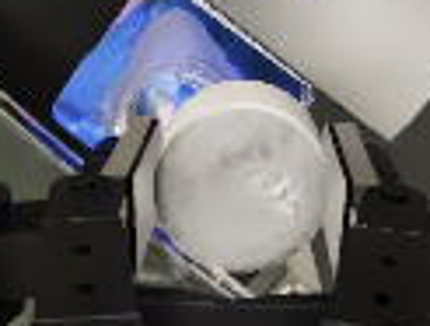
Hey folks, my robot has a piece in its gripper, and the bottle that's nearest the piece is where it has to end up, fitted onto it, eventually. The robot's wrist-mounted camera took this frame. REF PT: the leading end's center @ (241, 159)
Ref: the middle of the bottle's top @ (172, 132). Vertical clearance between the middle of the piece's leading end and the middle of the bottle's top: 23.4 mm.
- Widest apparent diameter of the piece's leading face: 161 px
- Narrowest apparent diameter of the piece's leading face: 153 px
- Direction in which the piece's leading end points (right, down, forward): [0.02, -0.20, 0.98]
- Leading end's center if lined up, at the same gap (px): (161, 150)
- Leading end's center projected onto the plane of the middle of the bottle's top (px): (242, 141)
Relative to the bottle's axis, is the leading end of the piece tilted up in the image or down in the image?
Up
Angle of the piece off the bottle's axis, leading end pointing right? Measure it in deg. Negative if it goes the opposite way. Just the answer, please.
0
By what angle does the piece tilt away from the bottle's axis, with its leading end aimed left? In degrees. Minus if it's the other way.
0
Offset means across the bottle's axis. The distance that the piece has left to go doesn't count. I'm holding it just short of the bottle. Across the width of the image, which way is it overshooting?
To the right.
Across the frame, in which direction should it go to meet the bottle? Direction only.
left
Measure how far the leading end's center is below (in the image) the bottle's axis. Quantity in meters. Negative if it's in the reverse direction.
0.0023
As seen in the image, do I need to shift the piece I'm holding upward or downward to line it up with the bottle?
upward
